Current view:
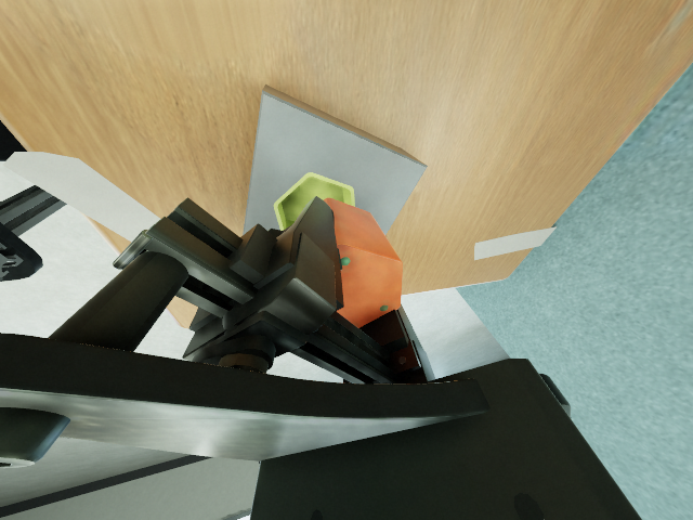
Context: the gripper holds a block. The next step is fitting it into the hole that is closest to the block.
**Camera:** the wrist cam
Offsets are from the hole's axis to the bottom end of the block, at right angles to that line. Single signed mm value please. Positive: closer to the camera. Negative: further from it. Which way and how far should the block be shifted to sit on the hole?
1
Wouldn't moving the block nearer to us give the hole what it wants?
Yes
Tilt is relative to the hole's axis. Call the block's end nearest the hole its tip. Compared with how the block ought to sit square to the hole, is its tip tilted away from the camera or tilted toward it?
Away from the camera
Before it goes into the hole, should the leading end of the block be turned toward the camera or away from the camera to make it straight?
toward
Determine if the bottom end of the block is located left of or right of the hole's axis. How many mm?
right, 5 mm
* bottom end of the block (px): [333, 240]
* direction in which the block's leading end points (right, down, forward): [-0.16, -0.57, 0.80]
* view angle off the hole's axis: 31 degrees
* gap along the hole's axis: 24 mm
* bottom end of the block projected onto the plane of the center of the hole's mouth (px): [325, 215]
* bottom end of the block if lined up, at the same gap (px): [323, 241]
